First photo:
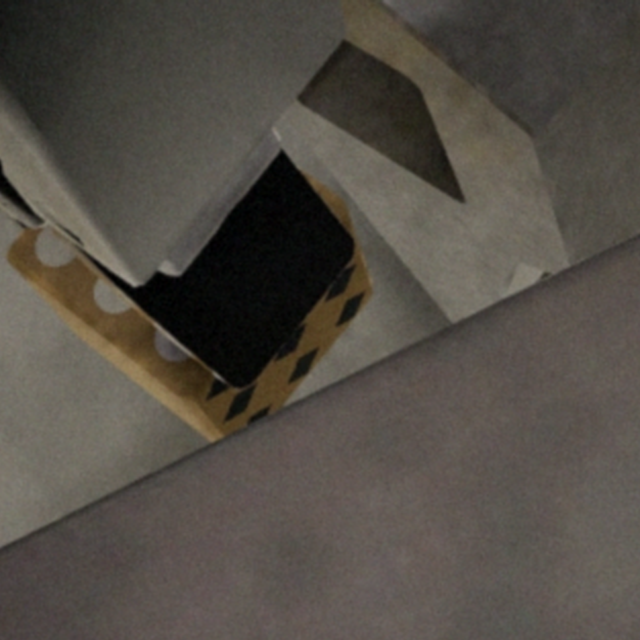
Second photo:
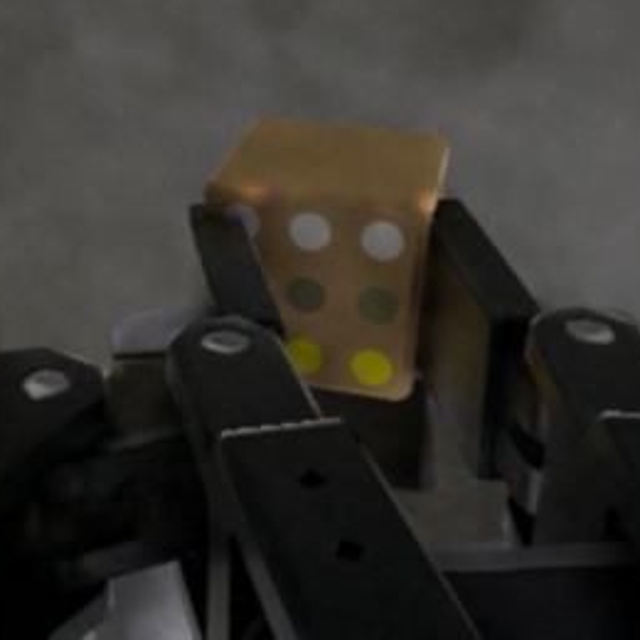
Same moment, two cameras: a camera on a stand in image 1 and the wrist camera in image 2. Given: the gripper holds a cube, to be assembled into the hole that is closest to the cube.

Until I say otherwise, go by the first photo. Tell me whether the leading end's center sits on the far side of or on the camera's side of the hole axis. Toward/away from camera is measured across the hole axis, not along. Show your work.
The first photo: leading end at (276,184), hole at (349,92)
The second photo: leading end at (320,338), hole at (327,421)
Let g be the gap along the axis, d the offset away from the first photo's camera, and s the offset to the right in the first photo
s ≈ 0.3 mm
In the first photo it looks 14.3 mm out along the axis: 0.96 g + 0.27 d = 14.3
In the second photo it looks -1.8 mm across the axis (right is positive): 0.53 d - 0.85 s = -1.8
Solving: g = 15.7 mm, d = -2.9 mm
Final answer: camera's side
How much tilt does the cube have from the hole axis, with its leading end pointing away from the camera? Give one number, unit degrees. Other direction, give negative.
1
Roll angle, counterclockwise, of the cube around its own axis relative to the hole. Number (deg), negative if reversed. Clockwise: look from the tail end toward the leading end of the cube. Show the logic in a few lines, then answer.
Across its leading end, its midline runs from (189,121) to (367,249)
Matched to the hole, that would run from (194,129) to (364,241)
So it's rolled about 8° clockwise
Final answer: -8
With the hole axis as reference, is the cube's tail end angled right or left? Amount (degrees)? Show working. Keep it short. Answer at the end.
Leading end at (276,184)
20 mm back along its center line: (172,307)
If it were straight, that would be at (173,309)
The difference has a component of 2.0 px left
At about 8.28 px/mm, that's 2.0 / 8.28 = 0.2 mm
Its tail end leans asin(0.2 / 20) = 1° that way, so its leading end points right
Final answer: left, 1°
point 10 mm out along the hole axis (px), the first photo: (300,152)
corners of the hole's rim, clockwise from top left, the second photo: (237,361), (428,379), (436,493), (213,469)
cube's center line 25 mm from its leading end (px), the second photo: (330,183)
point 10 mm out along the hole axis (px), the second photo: (331,365)
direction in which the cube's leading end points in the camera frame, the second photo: [0.01, 0.92, 0.40]
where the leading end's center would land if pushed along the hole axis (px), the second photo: (315,428)
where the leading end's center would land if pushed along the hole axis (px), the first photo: (355,88)
